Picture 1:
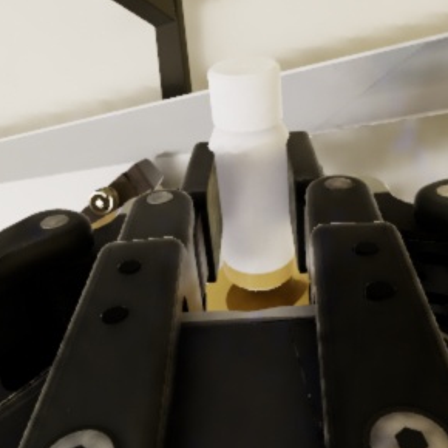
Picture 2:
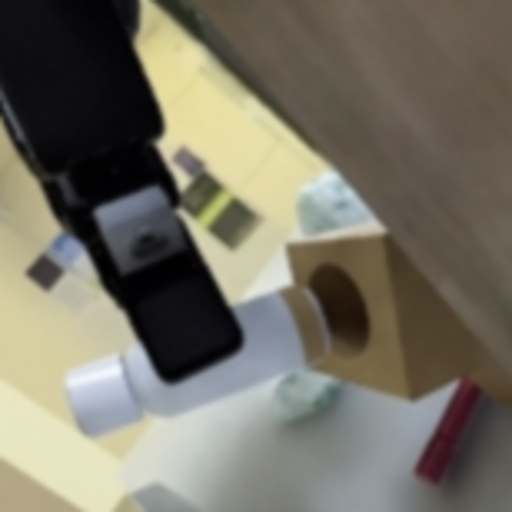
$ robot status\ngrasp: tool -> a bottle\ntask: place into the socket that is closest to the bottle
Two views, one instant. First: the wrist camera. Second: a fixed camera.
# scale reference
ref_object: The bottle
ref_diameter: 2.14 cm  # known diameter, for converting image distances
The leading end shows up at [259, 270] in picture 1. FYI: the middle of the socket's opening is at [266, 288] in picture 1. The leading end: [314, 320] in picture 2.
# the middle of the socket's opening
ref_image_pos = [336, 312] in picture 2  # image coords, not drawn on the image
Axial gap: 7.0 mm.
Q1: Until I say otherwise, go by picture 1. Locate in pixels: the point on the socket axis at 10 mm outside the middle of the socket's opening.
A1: [256, 262]
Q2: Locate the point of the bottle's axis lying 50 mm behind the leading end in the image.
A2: [247, 116]
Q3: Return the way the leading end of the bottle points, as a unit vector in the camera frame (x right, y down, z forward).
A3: [0.09, 0.87, 0.49]
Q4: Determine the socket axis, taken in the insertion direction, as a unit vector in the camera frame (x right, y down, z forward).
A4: [0.34, 0.85, 0.40]
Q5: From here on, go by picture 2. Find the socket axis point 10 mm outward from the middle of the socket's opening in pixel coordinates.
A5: [305, 322]
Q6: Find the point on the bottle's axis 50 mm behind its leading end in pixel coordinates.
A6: [130, 387]
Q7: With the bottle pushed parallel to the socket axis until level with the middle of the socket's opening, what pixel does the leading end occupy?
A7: [336, 312]
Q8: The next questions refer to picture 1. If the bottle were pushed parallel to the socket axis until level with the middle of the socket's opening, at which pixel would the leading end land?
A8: [267, 288]
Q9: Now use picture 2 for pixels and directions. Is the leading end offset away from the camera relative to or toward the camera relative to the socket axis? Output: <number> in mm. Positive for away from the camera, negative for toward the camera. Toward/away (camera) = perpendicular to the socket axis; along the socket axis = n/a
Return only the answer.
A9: 0.2
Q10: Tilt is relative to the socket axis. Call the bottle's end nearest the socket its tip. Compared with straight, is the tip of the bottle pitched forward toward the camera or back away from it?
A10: The tip is pitched forward toward the camera.
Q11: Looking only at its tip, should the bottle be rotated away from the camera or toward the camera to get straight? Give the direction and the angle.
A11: Away from the camera, 15.4°
